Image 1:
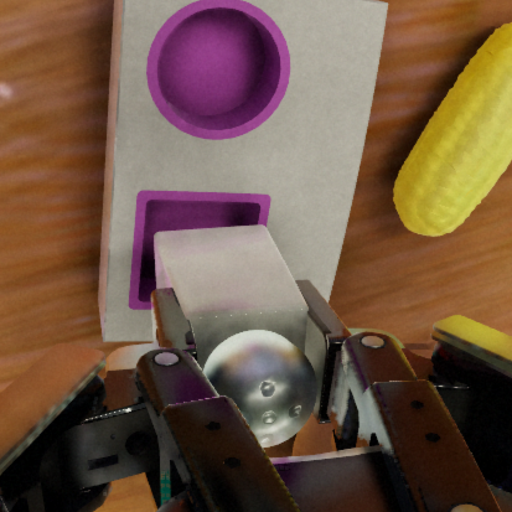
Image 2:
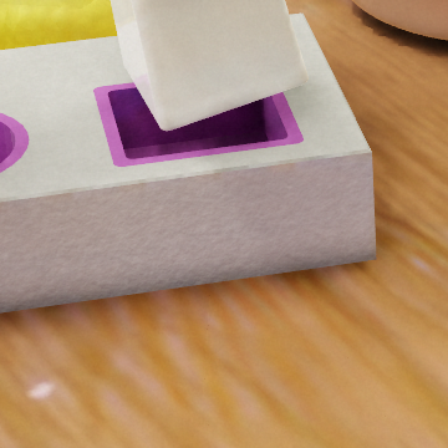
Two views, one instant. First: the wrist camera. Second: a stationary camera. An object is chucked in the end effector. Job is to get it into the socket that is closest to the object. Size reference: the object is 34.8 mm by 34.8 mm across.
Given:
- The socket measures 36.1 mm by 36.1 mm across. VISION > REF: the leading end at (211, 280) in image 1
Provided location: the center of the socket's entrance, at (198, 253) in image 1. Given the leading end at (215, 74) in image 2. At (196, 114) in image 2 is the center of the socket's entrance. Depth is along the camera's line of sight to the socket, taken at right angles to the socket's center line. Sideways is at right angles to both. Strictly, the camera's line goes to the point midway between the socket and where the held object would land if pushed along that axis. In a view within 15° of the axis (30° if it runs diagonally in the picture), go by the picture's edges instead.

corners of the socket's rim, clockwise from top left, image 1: (146, 199), (261, 202), (244, 302), (137, 301)
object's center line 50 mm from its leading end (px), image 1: (243, 354)
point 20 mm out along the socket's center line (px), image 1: (211, 285)
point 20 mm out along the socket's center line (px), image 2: (189, 32)
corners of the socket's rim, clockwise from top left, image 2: (106, 91), (260, 71), (289, 138), (126, 160)
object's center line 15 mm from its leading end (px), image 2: (200, 17)
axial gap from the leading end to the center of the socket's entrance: 7.6 mm
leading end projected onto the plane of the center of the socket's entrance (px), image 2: (217, 104)
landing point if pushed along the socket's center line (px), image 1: (206, 268)

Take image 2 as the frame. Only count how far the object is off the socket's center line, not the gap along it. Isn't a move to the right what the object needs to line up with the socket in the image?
No

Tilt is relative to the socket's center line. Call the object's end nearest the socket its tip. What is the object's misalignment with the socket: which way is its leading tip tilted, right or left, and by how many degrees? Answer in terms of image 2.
Right, 9 degrees

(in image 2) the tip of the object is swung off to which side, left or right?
right

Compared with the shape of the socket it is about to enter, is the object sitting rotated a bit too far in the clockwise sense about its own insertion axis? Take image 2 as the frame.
No

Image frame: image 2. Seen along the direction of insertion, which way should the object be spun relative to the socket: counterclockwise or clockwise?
It should be spun clockwise.

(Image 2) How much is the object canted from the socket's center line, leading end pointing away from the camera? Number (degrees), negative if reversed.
5

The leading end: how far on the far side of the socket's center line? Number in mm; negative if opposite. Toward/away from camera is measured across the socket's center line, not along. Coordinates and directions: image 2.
4.0

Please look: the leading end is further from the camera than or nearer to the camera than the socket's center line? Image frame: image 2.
further
